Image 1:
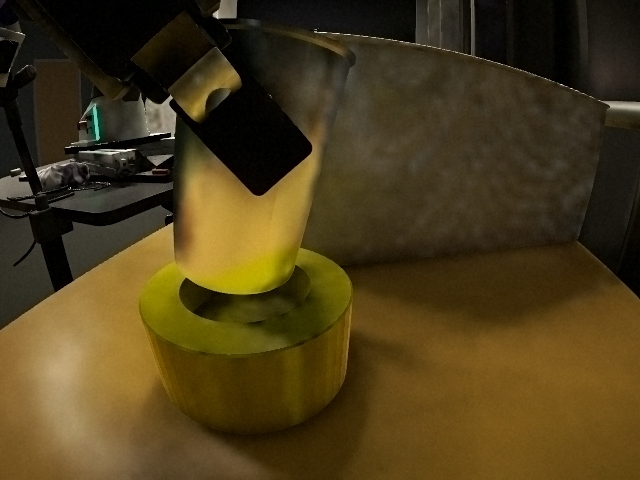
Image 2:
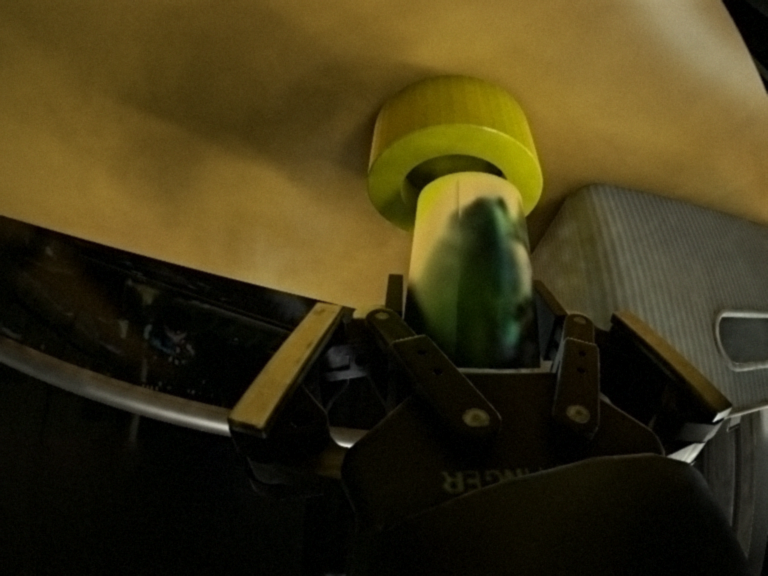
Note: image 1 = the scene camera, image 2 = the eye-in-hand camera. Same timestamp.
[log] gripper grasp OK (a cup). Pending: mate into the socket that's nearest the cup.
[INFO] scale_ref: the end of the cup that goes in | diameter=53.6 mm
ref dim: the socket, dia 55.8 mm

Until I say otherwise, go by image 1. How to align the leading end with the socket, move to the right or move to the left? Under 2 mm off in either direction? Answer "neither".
right
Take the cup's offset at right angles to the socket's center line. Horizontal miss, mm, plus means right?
-3.9 mm
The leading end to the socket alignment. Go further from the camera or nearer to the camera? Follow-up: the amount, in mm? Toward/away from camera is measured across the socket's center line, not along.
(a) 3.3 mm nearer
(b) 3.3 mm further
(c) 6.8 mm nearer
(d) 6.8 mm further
c
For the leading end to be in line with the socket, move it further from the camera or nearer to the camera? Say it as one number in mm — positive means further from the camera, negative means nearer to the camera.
-6.8
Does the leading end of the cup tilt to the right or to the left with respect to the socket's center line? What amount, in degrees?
left, 10.3 deg
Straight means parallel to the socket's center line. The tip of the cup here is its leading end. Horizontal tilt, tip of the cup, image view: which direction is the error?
Left
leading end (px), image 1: (233, 267)
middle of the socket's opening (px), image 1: (244, 283)
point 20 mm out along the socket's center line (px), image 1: (240, 239)
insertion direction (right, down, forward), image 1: [-0.02, 0.93, 0.38]
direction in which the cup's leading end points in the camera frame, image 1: [-0.19, 0.92, 0.33]
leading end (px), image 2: (469, 196)
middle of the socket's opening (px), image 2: (455, 193)
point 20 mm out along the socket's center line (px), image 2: (456, 225)
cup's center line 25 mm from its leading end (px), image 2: (470, 242)
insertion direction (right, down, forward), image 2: [0.08, -0.91, 0.42]
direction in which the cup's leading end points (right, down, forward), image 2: [0.07, -0.97, 0.25]
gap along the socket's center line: 4.7 mm
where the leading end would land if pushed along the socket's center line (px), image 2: (469, 189)
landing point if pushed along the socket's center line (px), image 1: (234, 276)
